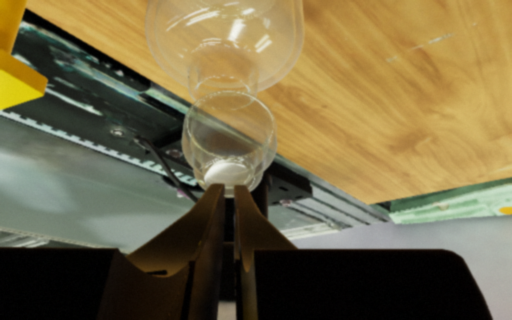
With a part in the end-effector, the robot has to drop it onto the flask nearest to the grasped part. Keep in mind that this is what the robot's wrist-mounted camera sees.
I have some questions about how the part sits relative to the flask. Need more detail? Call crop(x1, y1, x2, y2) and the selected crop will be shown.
crop(120, 30, 330, 240)
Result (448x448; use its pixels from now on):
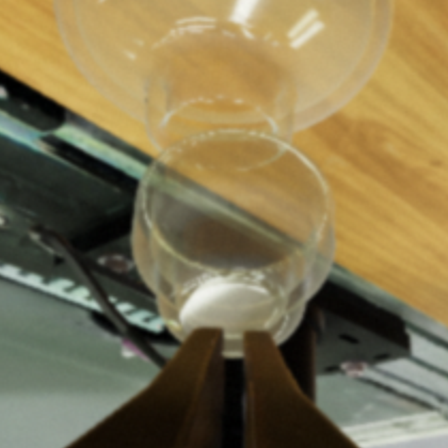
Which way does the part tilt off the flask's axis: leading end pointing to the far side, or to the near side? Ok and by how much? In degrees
22.4° to the far side
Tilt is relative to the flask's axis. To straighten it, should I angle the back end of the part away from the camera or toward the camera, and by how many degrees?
Away from the camera, 22.4 degrees
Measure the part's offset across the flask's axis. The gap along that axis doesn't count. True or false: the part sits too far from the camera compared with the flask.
False
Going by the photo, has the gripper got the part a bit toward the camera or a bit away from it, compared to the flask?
A bit toward the camera, 1.8 mm.
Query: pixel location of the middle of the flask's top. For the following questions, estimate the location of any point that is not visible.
(219, 138)
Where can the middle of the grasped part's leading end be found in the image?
(235, 207)
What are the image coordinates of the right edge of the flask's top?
(290, 142)
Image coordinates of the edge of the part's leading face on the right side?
(333, 213)
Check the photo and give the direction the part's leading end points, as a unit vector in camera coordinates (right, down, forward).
[-0.02, -0.69, 0.72]
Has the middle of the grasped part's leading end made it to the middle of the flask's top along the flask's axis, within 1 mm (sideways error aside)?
no
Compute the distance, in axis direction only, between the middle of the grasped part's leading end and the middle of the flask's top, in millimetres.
17.1
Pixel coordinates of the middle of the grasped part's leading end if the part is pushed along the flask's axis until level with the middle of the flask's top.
(238, 134)
